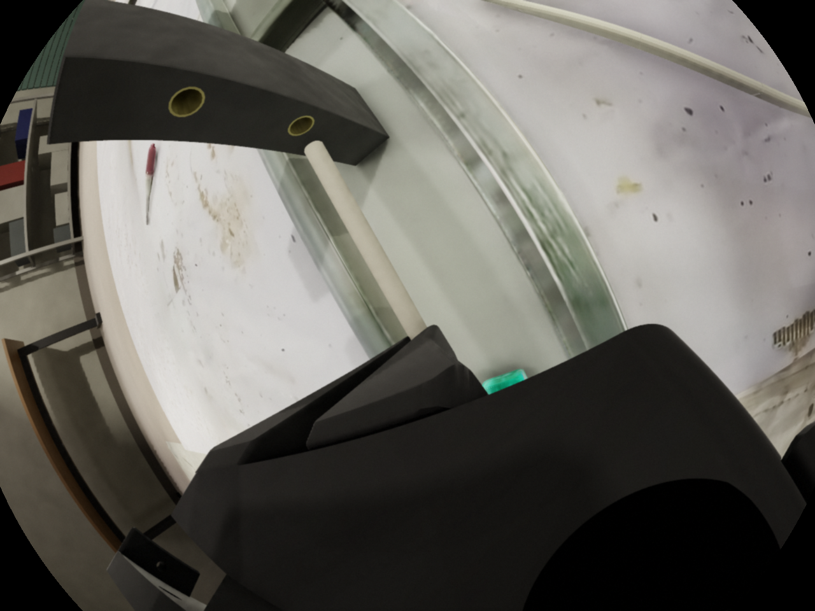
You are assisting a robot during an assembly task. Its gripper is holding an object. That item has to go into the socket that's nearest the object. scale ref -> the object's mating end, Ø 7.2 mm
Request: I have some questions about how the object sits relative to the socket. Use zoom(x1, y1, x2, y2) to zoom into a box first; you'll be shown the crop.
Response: zoom(210, 50, 370, 210)
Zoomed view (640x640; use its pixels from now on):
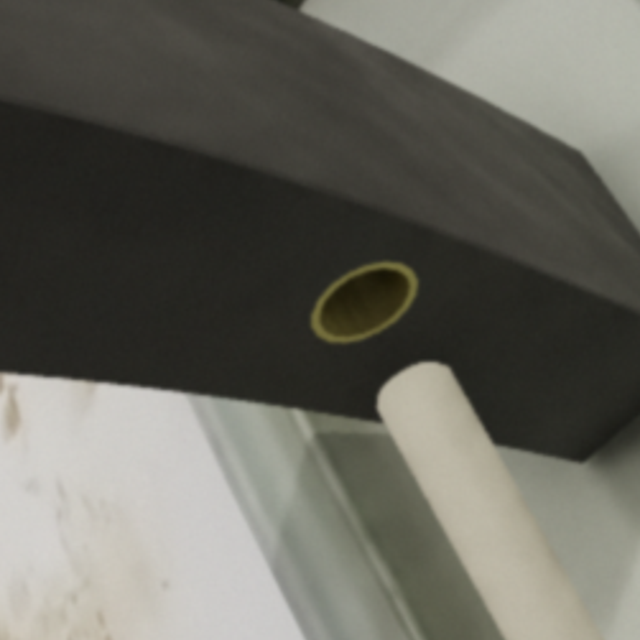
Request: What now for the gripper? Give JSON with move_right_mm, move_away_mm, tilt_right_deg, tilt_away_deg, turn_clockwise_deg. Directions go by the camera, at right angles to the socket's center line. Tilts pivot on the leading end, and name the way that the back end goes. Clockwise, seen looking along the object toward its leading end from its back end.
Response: {"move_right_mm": 0.0, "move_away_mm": 8.8, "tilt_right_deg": 0, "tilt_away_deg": -8, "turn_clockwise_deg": 0}
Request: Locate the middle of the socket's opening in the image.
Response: (364, 303)
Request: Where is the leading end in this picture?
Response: (410, 384)
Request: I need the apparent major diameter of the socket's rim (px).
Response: 98
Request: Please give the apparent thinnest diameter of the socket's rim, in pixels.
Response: 56
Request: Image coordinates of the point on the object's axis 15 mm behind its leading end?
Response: (487, 519)
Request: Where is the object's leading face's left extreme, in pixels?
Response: (374, 404)
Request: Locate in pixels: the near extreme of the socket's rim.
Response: (350, 277)
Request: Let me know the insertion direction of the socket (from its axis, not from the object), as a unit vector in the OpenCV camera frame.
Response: [-0.49, -0.87, -0.02]
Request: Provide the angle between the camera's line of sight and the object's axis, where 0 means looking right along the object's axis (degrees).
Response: 64
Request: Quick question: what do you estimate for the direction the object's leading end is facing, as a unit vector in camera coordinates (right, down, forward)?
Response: [-0.49, -0.86, -0.15]
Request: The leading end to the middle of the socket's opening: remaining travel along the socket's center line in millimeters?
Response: 17.6 mm
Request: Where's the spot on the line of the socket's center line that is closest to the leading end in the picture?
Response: (434, 427)
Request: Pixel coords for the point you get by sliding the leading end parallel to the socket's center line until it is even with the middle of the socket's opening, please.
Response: (338, 255)
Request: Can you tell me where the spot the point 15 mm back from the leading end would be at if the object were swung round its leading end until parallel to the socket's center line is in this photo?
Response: (482, 512)
